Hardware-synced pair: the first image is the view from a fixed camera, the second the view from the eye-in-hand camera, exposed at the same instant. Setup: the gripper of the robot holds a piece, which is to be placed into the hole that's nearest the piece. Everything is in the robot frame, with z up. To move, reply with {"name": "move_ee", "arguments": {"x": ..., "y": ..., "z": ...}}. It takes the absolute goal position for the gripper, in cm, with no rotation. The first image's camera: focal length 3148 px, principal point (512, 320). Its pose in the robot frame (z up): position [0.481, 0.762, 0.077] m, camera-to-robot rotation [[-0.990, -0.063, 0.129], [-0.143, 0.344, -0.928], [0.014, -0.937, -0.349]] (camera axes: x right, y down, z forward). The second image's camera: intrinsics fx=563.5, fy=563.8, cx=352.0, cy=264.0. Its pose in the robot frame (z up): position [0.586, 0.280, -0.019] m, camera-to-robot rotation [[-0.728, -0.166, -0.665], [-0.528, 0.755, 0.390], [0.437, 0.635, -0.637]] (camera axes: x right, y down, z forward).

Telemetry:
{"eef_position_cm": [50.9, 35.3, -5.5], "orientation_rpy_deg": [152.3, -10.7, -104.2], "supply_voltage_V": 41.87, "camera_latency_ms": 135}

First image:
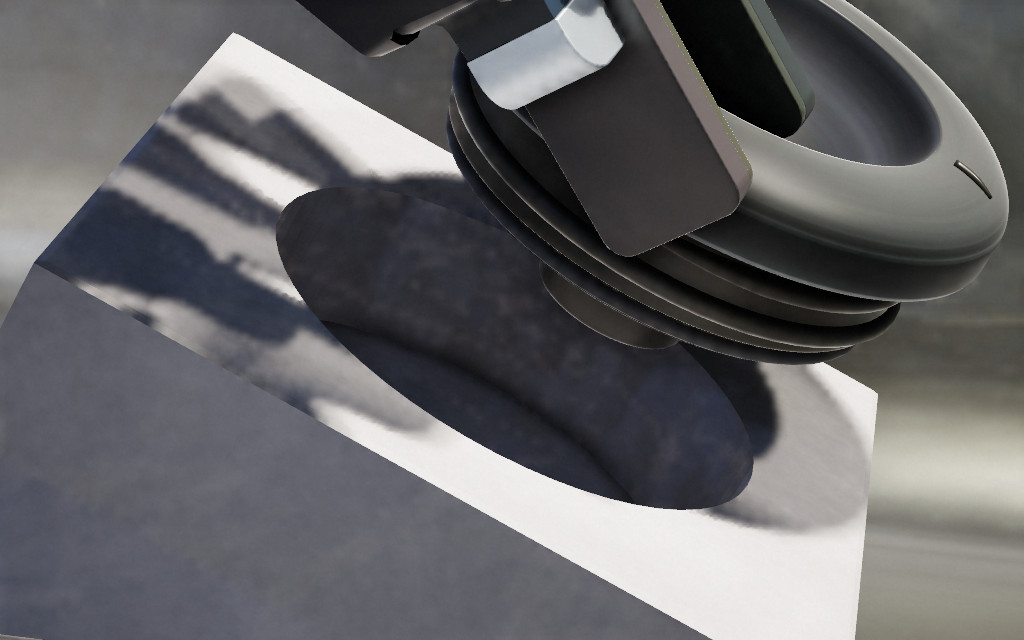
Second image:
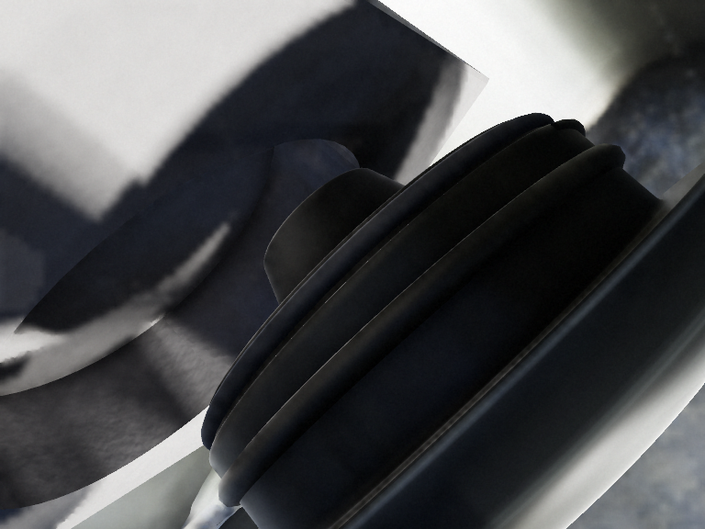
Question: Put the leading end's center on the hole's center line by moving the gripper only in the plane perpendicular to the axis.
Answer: {"name": "move_ee", "arguments": {"x": 51.8, "y": 37.7, "z": -5.0}}
